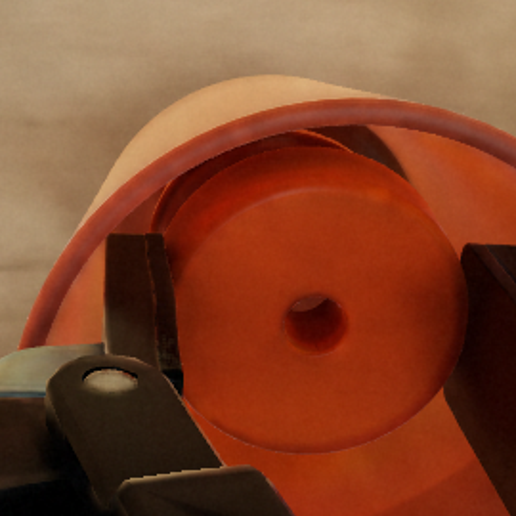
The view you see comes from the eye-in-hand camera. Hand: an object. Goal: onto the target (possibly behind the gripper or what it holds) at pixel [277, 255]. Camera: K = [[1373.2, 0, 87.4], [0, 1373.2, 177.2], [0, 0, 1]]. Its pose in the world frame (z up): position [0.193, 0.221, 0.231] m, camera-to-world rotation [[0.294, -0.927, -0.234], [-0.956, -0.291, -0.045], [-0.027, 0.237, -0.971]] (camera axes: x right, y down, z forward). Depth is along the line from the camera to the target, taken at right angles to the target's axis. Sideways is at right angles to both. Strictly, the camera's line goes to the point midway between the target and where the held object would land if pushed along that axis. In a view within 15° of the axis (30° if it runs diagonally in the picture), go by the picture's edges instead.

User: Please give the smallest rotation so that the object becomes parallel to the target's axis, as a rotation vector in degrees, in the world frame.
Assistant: [-5, 6, 0]
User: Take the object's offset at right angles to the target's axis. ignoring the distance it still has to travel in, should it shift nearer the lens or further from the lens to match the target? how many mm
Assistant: further from the lens, 4.0 mm
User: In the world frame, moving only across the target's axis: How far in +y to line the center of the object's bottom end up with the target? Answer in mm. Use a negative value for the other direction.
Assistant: -1.3
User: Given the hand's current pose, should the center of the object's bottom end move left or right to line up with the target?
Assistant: left
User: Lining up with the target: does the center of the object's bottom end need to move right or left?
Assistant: left
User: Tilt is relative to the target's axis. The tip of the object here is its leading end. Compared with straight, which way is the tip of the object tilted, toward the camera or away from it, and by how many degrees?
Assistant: Toward the camera, 8°
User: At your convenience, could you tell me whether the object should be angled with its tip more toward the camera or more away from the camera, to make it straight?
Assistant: Away
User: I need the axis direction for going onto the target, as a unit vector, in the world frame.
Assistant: [0.00, 0.00, -1.00]
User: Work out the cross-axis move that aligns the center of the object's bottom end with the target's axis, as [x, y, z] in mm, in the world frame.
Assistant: [-4.1, -1.3, 0.0]
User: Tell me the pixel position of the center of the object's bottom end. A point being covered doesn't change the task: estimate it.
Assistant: (300, 284)
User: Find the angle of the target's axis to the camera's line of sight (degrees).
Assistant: 18
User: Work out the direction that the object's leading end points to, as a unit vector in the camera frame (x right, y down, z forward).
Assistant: [-0.02, -0.36, 0.93]
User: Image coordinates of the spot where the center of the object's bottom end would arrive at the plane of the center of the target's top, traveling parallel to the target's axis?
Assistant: (277, 226)
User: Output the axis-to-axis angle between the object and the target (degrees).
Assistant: 8
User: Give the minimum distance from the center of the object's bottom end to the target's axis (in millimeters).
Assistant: 4.3
